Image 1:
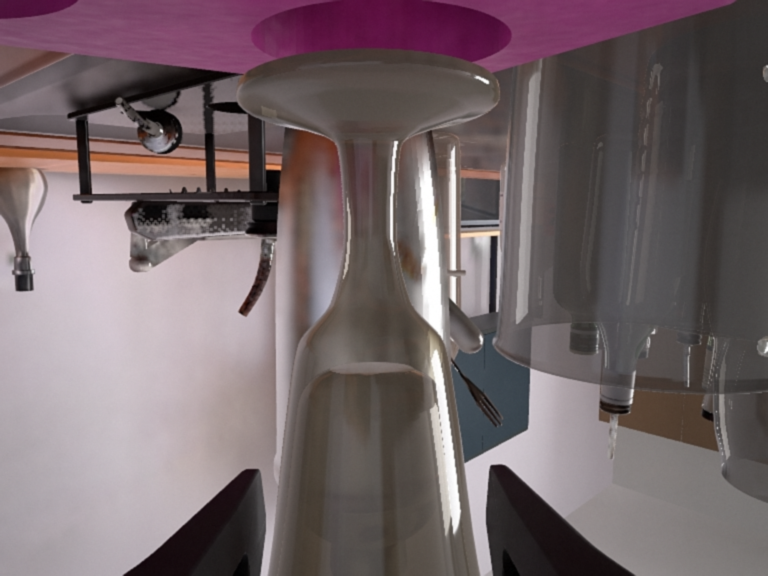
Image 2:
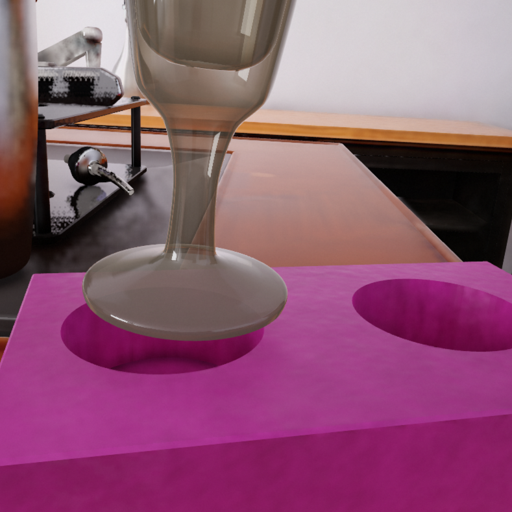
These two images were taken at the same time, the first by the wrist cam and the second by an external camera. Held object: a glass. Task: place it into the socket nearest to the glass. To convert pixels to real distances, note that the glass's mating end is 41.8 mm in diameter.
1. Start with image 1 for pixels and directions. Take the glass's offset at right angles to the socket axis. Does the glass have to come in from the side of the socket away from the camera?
No
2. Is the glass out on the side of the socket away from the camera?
No
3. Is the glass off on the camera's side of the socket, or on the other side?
the camera's side
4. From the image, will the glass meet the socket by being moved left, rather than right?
No
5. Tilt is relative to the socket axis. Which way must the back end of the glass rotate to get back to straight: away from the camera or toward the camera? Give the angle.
Away from the camera, 4°
